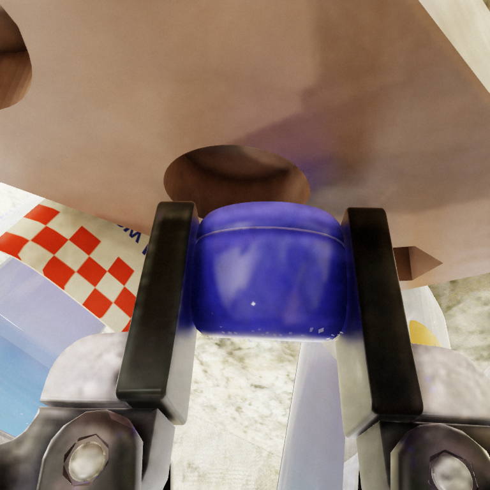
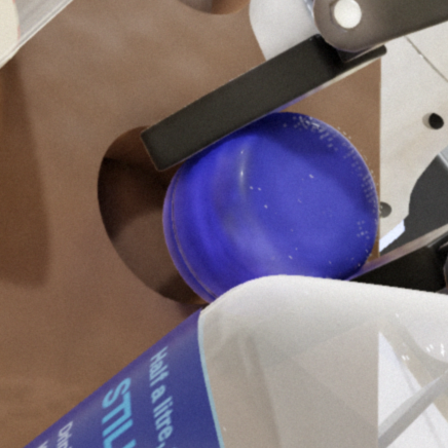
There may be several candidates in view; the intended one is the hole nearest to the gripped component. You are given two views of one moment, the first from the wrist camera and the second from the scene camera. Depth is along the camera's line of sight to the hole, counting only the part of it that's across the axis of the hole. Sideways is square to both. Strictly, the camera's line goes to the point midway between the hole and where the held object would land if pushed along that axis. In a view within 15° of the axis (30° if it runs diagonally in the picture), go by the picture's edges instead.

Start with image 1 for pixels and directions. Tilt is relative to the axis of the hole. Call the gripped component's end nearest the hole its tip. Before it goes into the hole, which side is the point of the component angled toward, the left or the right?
It's angled toward the left.
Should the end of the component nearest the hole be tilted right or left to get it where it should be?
right
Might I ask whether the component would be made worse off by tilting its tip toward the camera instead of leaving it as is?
Yes
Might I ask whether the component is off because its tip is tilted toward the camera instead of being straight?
Yes
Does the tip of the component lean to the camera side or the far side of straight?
It leans to the camera side, by 10°.
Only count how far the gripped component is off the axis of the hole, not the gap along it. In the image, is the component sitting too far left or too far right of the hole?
Right
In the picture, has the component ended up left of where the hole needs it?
No
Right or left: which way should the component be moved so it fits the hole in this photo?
left
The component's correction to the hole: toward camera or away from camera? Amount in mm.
Away from camera, 2 mm.
